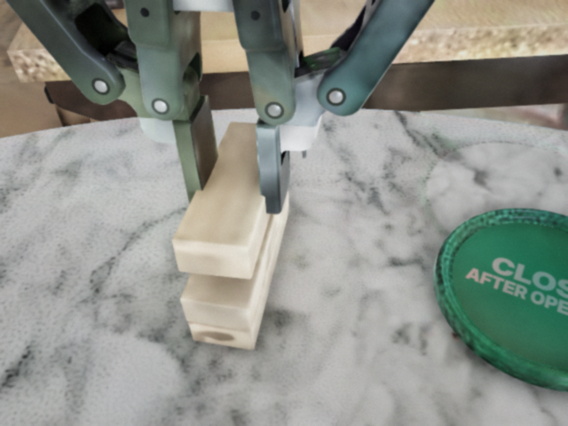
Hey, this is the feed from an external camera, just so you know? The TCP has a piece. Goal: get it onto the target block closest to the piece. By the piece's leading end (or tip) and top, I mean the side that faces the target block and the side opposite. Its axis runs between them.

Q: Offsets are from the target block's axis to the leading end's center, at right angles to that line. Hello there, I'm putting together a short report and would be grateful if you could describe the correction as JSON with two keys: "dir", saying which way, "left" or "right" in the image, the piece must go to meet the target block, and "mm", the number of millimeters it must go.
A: {"dir": "left", "mm": 1.5}
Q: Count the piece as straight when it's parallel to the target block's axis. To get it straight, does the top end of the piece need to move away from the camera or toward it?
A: Toward
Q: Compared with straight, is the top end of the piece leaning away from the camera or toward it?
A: Away
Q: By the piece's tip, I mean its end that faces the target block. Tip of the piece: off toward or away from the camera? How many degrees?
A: Toward, 7°
